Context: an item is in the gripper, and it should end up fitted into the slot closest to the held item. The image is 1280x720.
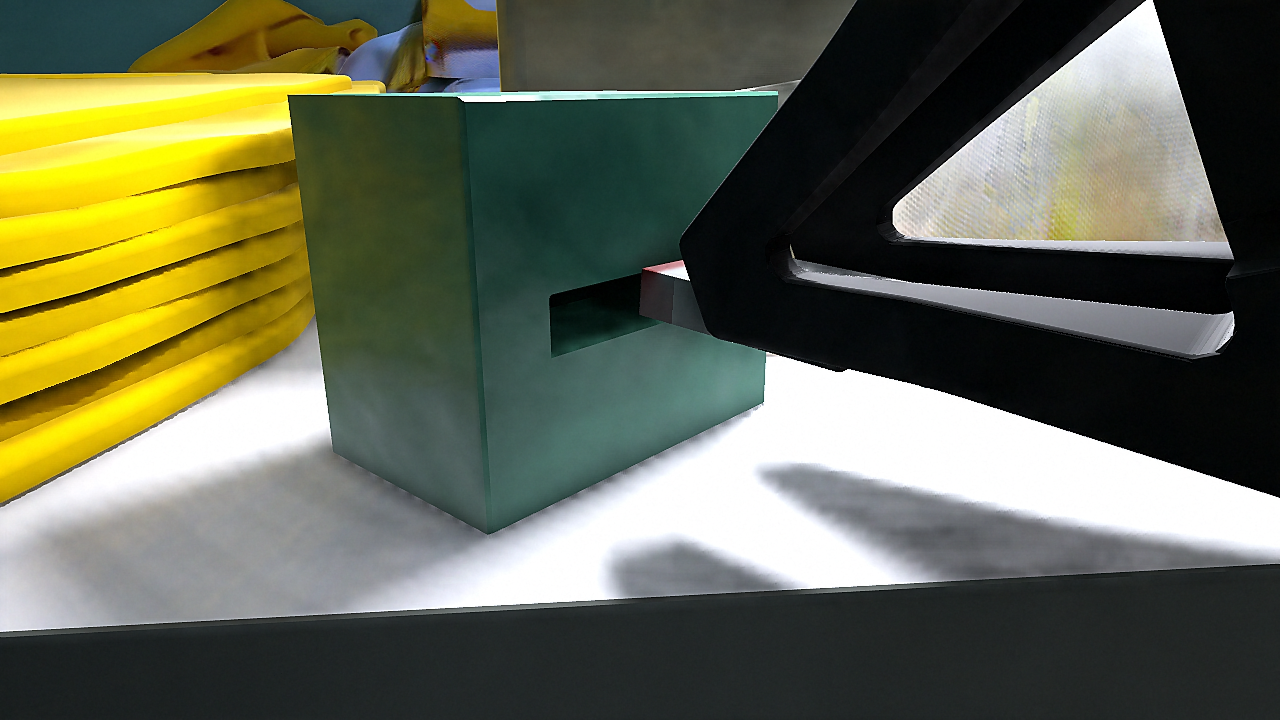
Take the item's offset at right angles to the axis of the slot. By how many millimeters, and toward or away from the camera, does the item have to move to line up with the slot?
14.7 mm toward the camera.
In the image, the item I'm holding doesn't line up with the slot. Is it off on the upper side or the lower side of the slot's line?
upper
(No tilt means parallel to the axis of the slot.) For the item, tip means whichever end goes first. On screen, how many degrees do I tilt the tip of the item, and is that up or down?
3°, down
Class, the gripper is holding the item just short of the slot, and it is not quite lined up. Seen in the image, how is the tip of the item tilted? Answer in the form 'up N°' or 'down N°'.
up 3°
